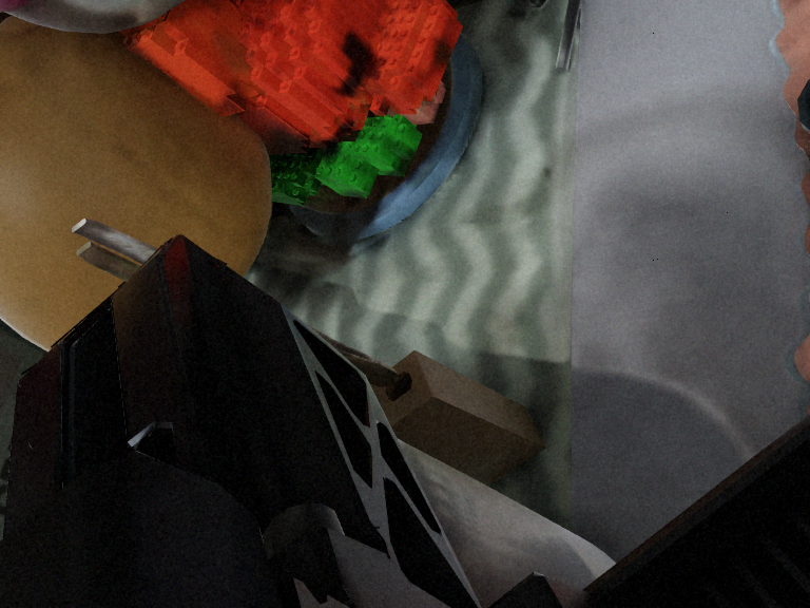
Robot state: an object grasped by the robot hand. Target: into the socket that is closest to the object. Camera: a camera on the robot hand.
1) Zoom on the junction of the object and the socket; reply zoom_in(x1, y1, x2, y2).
zoom_in(290, 290, 440, 440)
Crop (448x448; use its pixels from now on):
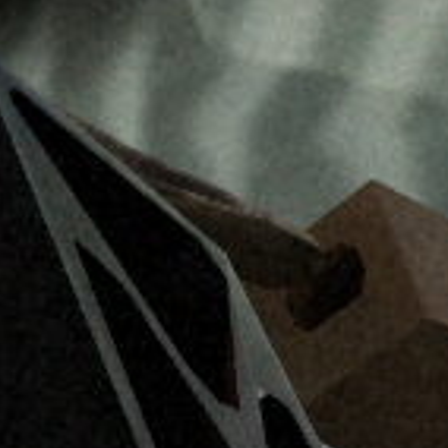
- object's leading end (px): (306, 271)
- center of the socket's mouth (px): (325, 286)
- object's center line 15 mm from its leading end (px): (212, 227)
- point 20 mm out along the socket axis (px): (155, 210)
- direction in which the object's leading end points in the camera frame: [0.44, 0.30, 0.85]

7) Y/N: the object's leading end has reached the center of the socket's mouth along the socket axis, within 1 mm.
yes
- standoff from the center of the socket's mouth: 0.4 mm
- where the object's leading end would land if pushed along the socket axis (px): (309, 272)
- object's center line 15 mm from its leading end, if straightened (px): (181, 215)

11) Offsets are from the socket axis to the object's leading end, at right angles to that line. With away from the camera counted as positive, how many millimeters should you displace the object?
-2.1 mm

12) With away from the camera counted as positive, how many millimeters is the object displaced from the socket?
2.1 mm

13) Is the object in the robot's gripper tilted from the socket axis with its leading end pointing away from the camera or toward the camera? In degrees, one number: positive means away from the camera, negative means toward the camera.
12

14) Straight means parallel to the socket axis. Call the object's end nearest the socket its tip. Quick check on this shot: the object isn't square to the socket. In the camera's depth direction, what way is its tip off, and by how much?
Away from the camera, 12°
